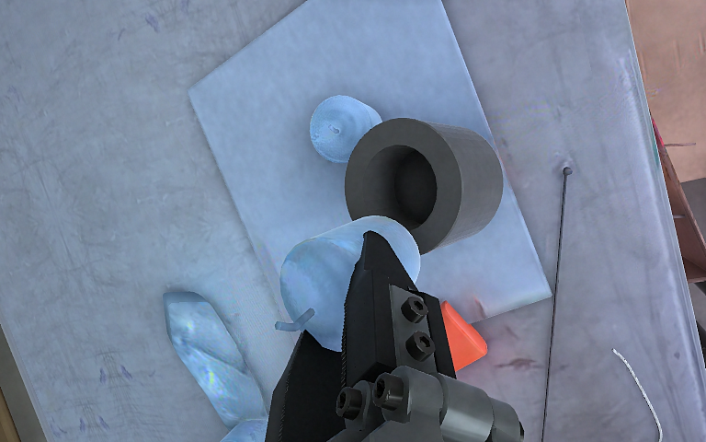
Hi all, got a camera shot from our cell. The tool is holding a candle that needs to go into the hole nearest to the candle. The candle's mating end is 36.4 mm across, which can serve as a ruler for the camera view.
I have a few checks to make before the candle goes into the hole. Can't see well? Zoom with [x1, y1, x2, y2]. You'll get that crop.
[140, 0, 570, 430]
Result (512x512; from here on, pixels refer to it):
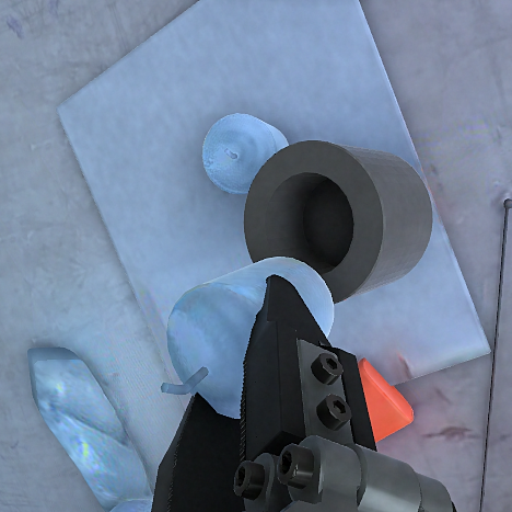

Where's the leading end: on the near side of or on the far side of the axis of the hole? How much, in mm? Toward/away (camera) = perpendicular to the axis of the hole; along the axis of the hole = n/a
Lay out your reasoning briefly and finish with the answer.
Leading end at (287, 304), hole at (306, 225)
Gap along the axis ≈ 23.9 mm
Pushed straight in, it lands at (324, 292)
Its miss has a component of 3.8 px to the near side
Scale that way ≈ 2.32 px/mm
Offset = 3.8 / 2.32 = 1.6 mm
Final answer: 1.6 mm to the near side

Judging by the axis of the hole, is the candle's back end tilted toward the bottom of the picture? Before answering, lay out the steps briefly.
Leading end at (287, 304)
50 mm back along its center line: (202, 369)
If it were straight, that would be at (175, 339)
The difference has a component of 33.3 px toward the bottom of the picture
At about 4.04 px/mm, that's 33.3 / 4.04 = 8.2 mm
Its back end leans asin(8.2 / 50) = 9° that way, so its leading end points toward the top of the picture
Final answer: Yes

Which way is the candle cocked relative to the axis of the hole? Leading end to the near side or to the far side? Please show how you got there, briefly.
Leading end at (287, 304)
50 mm back along its center line: (202, 369)
If it were straight, that would be at (175, 339)
The difference has a component of 16.8 px to the near side
At about 2.74 px/mm, that's 16.8 / 2.74 = 6.1 mm
Its back end leans asin(6.1 / 50) = 7° that way, so its leading end points to the far side
Final answer: Far side
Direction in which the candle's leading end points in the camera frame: [0.48, -0.25, 0.84]
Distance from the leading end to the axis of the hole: 25.8 mm
